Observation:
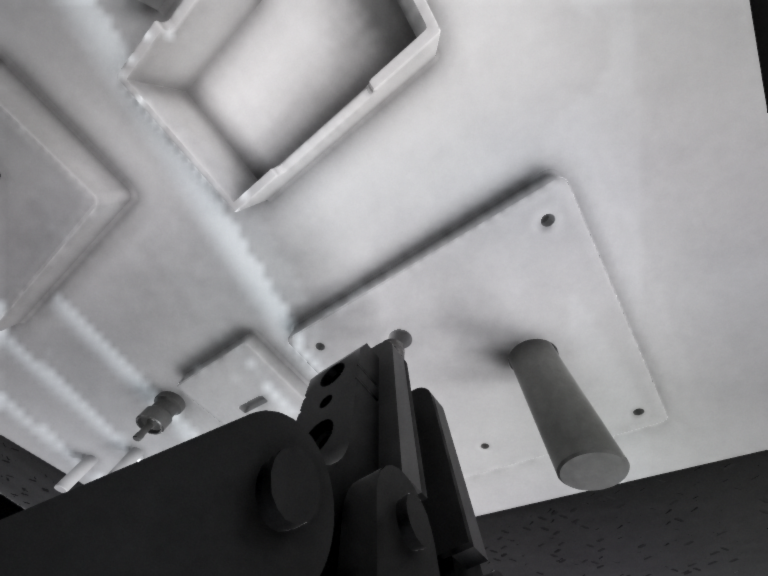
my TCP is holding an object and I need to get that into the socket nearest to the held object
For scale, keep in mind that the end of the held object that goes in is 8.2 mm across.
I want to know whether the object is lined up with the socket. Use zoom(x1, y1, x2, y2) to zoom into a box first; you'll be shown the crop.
zoom(330, 270, 430, 370)
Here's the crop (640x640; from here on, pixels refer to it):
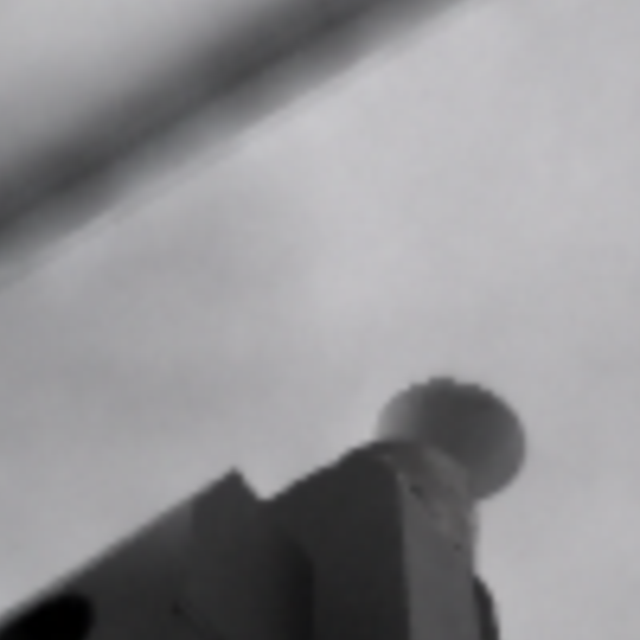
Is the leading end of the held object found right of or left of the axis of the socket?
left
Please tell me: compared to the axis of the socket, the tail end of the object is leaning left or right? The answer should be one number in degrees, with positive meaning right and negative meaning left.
1
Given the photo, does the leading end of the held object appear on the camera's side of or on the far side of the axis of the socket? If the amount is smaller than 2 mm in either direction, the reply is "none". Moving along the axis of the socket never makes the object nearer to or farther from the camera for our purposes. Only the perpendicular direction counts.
camera's side
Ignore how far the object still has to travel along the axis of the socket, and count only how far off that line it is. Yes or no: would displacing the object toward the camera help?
No
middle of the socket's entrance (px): (447, 444)
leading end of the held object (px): (397, 503)
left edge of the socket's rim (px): (372, 436)
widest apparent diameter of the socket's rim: 151 px
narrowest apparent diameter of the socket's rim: 122 px
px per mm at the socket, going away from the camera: 13.7
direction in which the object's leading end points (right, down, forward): [0.08, -0.42, 0.90]
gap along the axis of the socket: 13.8 mm
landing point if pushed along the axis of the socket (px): (416, 351)
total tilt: 2°
